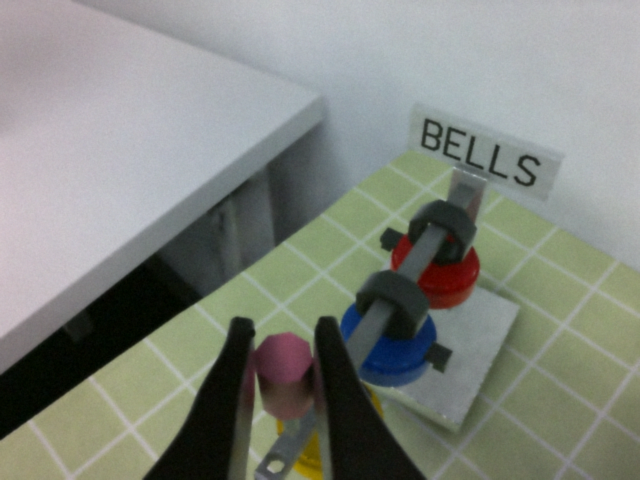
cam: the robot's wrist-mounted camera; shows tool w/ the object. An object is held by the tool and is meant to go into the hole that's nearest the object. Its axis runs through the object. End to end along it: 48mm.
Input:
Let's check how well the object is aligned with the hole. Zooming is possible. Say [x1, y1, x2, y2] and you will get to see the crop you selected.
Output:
[240, 370, 350, 480]
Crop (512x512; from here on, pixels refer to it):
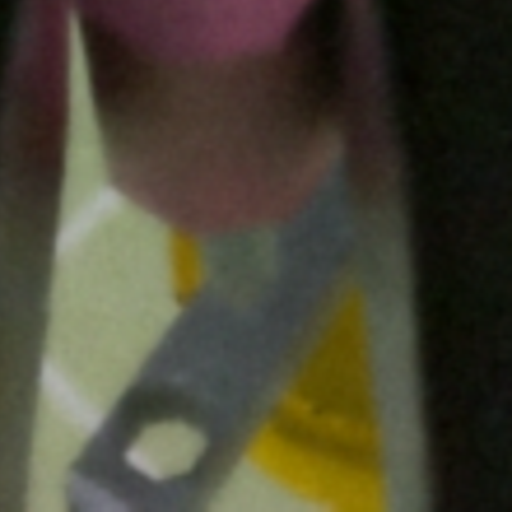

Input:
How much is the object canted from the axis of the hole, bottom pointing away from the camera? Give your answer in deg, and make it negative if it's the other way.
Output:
0

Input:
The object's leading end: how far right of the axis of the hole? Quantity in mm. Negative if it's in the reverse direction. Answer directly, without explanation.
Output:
6.8

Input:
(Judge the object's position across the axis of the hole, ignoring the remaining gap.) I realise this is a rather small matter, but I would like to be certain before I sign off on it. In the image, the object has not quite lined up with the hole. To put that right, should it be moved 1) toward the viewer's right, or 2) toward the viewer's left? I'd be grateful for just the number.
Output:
2

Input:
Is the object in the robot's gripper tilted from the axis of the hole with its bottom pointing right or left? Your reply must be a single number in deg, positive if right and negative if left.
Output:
0

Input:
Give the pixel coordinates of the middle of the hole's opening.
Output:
[163, 431]

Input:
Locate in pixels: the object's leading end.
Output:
[242, 295]

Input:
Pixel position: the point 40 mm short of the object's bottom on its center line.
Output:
[208, 9]

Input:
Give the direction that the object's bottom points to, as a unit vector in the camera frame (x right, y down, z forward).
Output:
[0.01, 0.66, 0.75]

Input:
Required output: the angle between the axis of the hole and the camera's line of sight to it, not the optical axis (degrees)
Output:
21°

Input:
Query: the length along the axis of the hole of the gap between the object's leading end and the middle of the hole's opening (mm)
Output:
24.2 mm

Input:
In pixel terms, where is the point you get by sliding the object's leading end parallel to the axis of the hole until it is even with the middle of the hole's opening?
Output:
[255, 429]

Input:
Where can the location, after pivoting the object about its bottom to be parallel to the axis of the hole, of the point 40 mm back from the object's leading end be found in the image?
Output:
[214, 10]

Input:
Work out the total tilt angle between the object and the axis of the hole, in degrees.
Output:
1°
